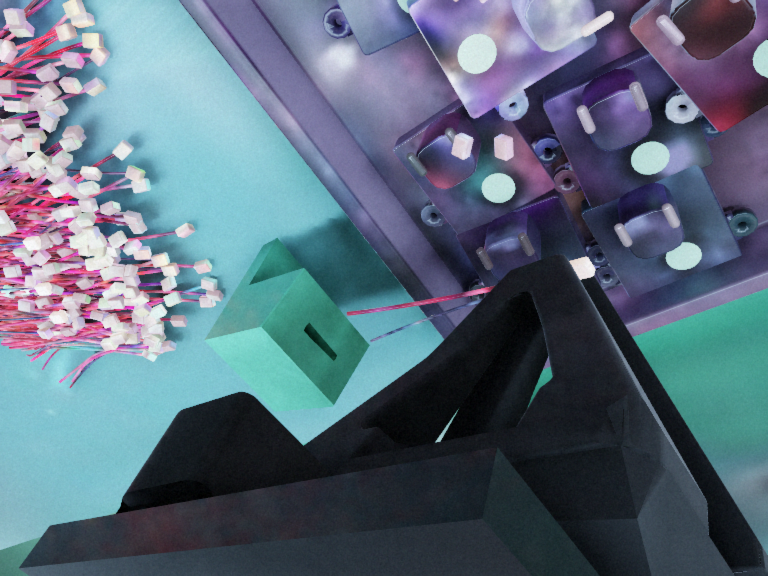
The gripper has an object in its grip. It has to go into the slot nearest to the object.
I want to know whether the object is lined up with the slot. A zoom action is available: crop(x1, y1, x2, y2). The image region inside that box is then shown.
crop(270, 210, 490, 430)
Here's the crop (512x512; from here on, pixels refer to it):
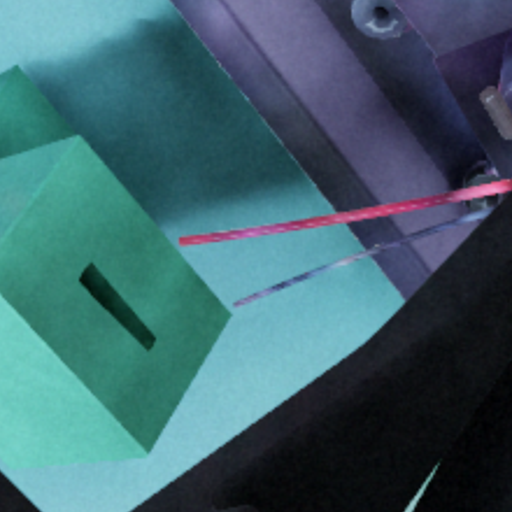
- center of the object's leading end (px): (207, 273)
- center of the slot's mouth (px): (118, 308)
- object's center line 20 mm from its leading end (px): (328, 242)
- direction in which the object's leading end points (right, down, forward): [-0.73, 0.22, 0.65]
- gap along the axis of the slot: 16 mm
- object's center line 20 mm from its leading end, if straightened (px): (324, 249)
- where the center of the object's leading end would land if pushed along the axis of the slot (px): (127, 289)
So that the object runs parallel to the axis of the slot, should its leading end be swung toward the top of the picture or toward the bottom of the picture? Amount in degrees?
2 degrees up
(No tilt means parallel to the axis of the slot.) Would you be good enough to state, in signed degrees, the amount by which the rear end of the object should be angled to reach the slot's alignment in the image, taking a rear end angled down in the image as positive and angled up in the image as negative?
+2°
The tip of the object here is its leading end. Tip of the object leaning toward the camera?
Yes
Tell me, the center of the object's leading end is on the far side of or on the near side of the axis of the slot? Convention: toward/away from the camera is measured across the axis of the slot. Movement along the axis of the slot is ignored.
far side
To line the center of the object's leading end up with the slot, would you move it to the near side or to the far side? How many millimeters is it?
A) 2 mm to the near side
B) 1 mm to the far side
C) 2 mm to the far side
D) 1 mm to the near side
A
